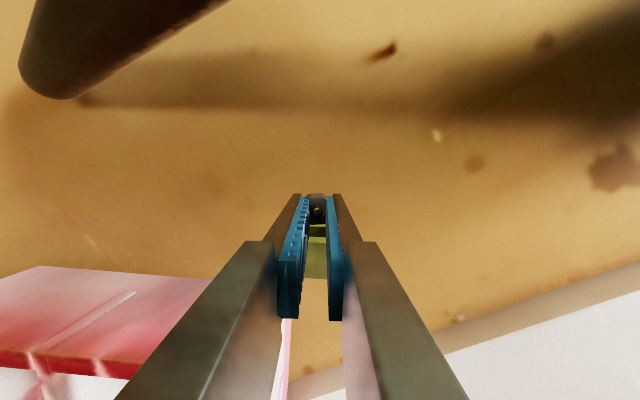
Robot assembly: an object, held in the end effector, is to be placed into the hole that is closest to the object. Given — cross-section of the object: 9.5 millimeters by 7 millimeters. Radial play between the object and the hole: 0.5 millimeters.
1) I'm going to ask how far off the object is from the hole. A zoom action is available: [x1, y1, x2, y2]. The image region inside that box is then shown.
[240, 190, 340, 290]
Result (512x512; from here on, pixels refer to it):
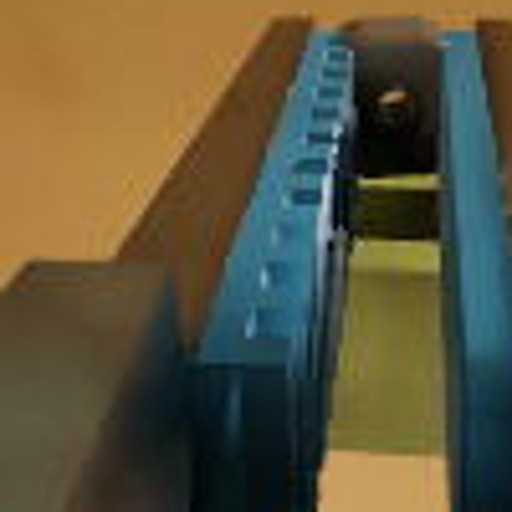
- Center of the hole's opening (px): (389,212)
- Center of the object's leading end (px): (393,162)
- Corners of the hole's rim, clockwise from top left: (341,184), (443,189), (441,243), (333,237)
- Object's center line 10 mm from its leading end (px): (393,54)
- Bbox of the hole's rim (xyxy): [333, 184, 443, 243]
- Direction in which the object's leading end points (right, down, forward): [0.00, 0.94, 0.33]
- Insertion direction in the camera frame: [-0.03, 0.84, 0.54]
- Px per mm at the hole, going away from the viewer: 6.8
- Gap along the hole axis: 11.8 mm
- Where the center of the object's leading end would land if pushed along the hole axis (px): (391,259)
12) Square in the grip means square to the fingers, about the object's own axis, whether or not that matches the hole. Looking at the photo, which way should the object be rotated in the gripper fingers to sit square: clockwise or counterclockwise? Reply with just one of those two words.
clockwise
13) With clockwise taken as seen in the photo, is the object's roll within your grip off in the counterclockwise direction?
Yes
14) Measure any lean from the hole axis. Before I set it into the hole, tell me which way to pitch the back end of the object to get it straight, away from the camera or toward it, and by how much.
Toward the camera by 12.9°
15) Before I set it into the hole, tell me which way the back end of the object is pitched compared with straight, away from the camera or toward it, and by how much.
Away from the camera by 12.9°
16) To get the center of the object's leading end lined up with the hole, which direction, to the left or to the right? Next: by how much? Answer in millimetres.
Left, 0.2 mm
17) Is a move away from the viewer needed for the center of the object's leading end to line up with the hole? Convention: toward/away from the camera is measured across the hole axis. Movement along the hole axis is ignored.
Yes
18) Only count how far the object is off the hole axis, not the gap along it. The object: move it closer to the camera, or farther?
Farther
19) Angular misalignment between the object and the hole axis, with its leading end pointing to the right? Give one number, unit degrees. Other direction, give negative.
1.3
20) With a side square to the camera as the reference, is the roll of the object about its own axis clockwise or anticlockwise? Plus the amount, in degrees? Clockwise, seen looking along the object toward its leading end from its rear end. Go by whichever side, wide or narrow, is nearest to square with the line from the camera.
Anticlockwise, 6.5°
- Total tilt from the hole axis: 13.0°
